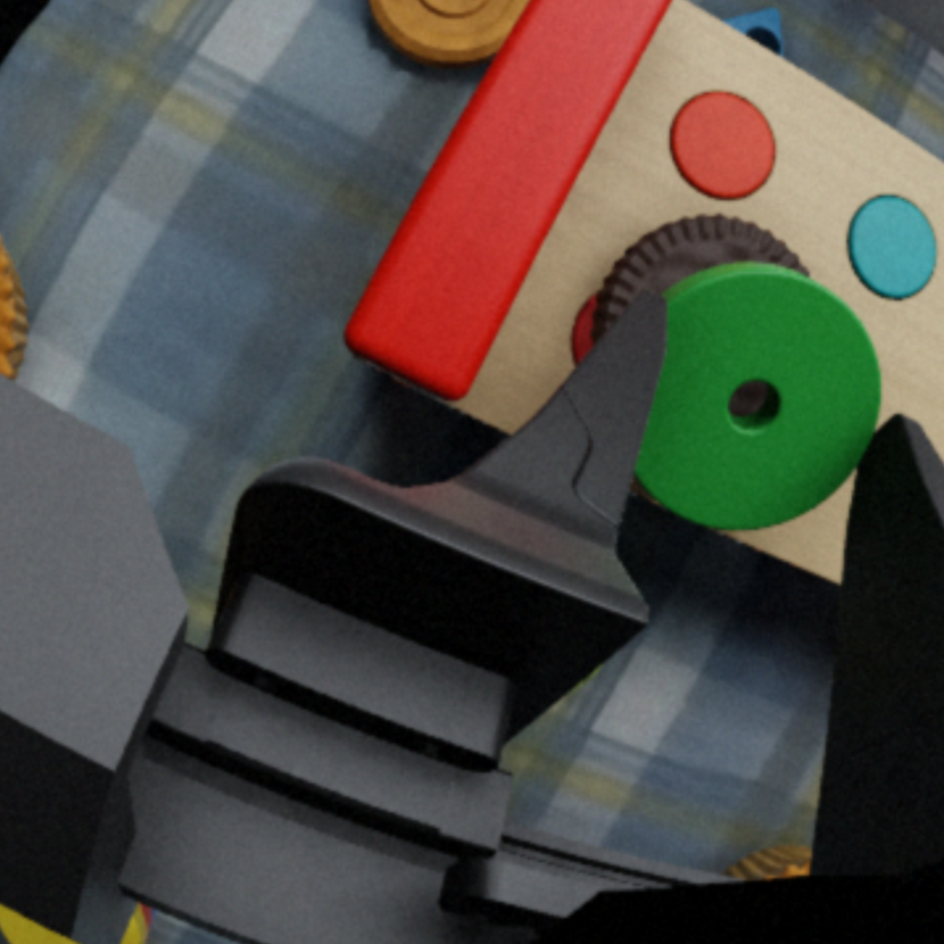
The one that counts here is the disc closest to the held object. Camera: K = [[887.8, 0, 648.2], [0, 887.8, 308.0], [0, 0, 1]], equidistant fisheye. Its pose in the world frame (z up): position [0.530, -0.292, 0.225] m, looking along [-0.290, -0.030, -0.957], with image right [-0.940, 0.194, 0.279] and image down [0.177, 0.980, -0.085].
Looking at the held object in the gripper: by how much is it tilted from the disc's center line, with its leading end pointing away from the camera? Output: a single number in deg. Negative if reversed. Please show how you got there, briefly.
Leading end at (742, 392)
10 mm back along its center line: (757, 411)
If it were straight, that would be at (766, 392)
The difference has a component of 9.3 px towards the camera
At about 6.02 px/mm, that's 9.3 / 6.02 = 1.5 mm
Its rear end leans asin(1.5 / 10) = 9° that way, so its leading end points away from the camera
Final answer: 9
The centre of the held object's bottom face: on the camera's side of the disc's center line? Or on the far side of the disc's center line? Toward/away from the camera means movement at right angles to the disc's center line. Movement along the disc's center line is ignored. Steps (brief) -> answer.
Leading end at (742, 392), disc at (721, 337)
Gap along the axis ≈ 16.0 mm
Pushed straight on, it lands at (708, 391)
Its miss has a component of 16.4 px towards the camera
Scale that way ≈ 5.19 px/mm
Offset = 16.4 / 5.19 = 3.2 mm
Final answer: camera's side
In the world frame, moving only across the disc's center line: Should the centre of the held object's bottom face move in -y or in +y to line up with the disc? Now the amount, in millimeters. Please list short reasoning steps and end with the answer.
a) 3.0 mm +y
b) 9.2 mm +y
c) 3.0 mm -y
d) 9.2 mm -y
Move down in the image ≈ -9.7 mm, along [0.13, 0.99, 0.00]
Move away from the camera ≈ 3.2 mm, along [-0.99, 0.13, 0.00]
y: -9.7 × 0.99 + 3.2 × 0.13 = -9.2 mm
Final answer: d
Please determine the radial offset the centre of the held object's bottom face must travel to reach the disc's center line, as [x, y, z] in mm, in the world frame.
[-4.4, -9.2, 0.0]
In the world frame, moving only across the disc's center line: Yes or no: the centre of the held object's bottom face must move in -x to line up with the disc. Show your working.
Move down in the image ≈ -9.7 mm, along [0.13, 0.99, 0.00]
Move away from the camera ≈ 3.2 mm, along [-0.99, 0.13, 0.00]
x: -9.7 × 0.13 + 3.2 × -0.99 = -4.4 mm
Final answer: yes
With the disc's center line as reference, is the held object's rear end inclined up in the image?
no
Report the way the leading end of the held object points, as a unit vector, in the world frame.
[-0.19, -0.26, -0.95]
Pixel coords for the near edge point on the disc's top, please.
(601, 344)
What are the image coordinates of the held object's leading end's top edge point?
(741, 261)
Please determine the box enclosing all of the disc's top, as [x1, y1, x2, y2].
[602, 217, 829, 458]
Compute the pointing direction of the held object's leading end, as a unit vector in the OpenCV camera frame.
[-0.14, -0.21, 0.97]
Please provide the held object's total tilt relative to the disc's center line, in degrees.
19°
